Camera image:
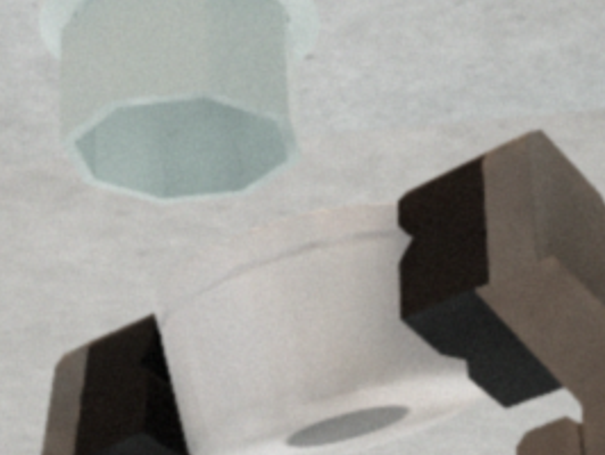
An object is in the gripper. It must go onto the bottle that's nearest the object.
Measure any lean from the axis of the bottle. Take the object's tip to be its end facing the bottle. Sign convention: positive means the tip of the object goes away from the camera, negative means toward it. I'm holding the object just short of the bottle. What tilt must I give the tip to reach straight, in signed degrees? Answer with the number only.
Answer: 5

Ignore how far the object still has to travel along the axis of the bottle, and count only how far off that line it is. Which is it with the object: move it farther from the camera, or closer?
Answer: Move it farther from the camera, 3.6 mm.

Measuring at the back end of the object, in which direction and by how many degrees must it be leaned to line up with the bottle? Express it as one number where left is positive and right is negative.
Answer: +12°

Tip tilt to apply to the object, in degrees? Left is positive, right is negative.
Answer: -12°

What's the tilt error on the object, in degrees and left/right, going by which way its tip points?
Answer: 12° left

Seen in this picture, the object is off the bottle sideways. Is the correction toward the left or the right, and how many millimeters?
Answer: Toward the left, 12.1 mm
